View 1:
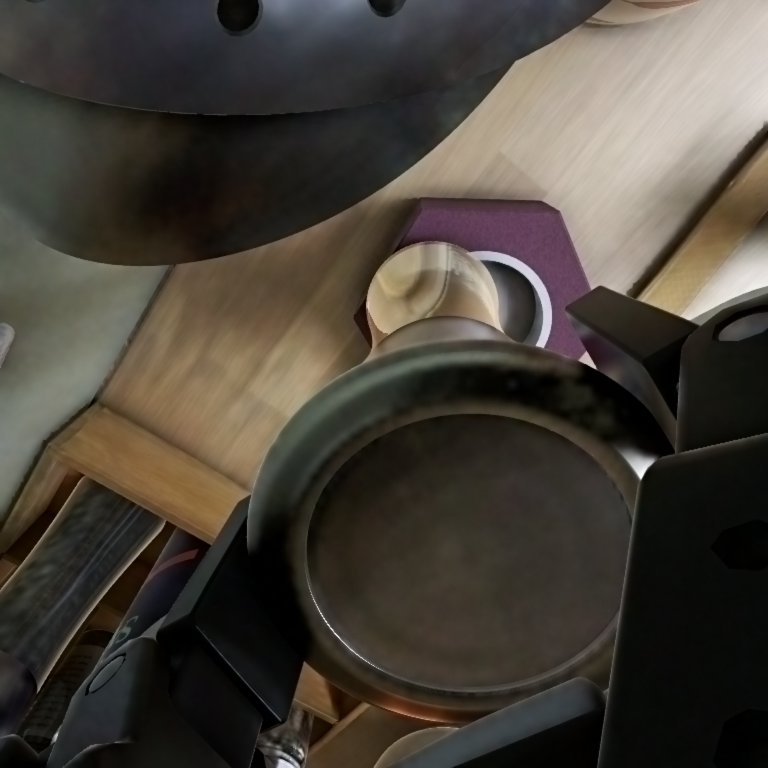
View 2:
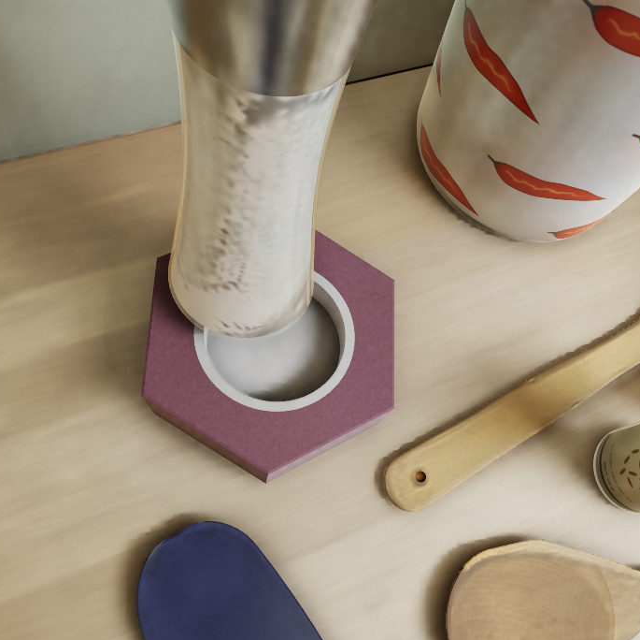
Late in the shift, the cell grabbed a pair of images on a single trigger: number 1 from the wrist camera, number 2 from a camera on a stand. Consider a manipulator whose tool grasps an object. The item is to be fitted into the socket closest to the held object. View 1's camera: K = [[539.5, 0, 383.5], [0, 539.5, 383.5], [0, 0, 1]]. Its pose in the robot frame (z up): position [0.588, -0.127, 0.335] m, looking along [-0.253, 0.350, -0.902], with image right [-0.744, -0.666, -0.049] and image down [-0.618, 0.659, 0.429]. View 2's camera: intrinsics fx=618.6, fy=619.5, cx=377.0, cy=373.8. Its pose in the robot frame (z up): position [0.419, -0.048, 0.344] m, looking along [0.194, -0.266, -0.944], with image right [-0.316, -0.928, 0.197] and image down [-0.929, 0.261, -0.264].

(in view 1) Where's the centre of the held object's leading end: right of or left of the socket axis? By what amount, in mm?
Left, 20.4 mm

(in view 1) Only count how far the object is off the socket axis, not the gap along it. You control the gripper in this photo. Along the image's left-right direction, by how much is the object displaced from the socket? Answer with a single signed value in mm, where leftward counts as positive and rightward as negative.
+20.4 mm

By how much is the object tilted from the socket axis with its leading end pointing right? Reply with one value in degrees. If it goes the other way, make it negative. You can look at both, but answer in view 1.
-1

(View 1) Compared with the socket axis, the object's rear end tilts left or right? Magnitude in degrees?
Right, 1°

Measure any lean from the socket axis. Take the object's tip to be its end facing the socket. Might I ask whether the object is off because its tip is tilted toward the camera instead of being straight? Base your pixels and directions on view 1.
No

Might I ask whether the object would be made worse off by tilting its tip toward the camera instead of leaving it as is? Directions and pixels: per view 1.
No

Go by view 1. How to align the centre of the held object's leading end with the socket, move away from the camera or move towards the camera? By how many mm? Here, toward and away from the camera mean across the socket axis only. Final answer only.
Away, 16.4 mm

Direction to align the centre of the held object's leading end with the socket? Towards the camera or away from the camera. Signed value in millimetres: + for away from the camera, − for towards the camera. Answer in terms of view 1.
16.4

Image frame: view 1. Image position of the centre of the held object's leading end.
(431, 308)

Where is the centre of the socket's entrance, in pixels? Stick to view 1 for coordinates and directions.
(478, 323)

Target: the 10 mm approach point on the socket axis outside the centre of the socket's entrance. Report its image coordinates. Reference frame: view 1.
(481, 330)

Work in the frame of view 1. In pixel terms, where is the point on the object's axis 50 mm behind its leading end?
(435, 333)

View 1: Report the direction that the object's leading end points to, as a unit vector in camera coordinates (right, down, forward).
[0.06, -0.33, 0.94]

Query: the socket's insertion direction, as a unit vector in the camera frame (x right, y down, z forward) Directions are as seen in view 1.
[0.05, -0.43, 0.90]

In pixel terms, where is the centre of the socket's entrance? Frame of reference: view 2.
(276, 333)

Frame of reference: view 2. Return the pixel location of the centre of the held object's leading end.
(242, 277)

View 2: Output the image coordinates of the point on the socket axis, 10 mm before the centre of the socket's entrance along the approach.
(277, 325)

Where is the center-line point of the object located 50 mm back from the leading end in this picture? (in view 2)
(249, 208)

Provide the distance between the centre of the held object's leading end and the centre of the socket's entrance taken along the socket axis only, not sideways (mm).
10.3 mm

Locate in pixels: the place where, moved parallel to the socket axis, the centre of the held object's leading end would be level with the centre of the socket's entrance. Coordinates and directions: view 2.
(243, 287)

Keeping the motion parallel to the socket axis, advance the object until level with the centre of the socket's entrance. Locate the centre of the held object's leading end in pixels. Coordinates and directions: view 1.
(431, 302)

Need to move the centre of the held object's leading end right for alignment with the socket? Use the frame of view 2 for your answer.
Yes

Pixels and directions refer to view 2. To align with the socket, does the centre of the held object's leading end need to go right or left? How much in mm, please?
Right, 15.6 mm
